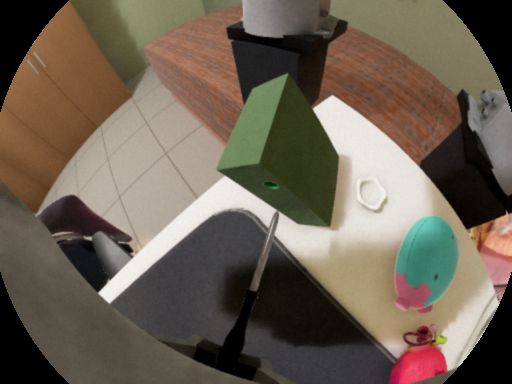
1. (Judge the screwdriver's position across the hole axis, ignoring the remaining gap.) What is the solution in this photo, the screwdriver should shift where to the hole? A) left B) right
A

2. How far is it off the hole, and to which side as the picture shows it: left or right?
5.7 mm to the right

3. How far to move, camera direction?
3.5 mm toward the camera.

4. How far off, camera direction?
3.5 mm too far from the camera.
